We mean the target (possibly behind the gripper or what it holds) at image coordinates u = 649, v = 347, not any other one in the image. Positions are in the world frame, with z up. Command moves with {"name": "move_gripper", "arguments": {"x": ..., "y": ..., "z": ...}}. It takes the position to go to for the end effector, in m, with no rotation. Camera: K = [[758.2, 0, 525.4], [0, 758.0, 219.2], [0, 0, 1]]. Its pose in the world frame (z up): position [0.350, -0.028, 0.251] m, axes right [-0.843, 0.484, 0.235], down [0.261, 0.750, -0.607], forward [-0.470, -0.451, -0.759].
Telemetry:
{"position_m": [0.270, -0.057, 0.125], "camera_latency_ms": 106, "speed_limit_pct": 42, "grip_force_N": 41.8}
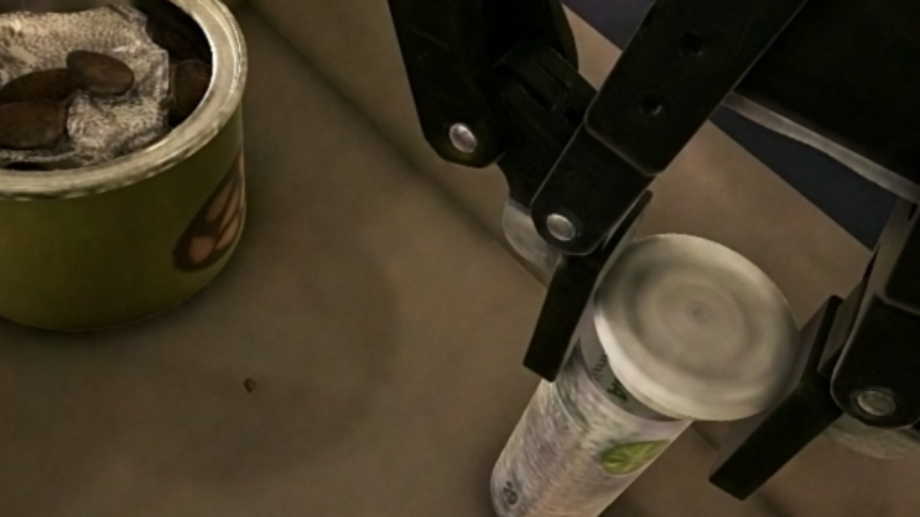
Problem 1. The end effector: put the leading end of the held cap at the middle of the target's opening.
{"name": "move_gripper", "arguments": {"x": 0.268, "y": -0.062, "z": 0.115}}
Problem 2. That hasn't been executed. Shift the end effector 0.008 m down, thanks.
{"name": "move_gripper", "arguments": {"x": 0.270, "y": -0.057, "z": 0.117}}
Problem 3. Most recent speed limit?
42%
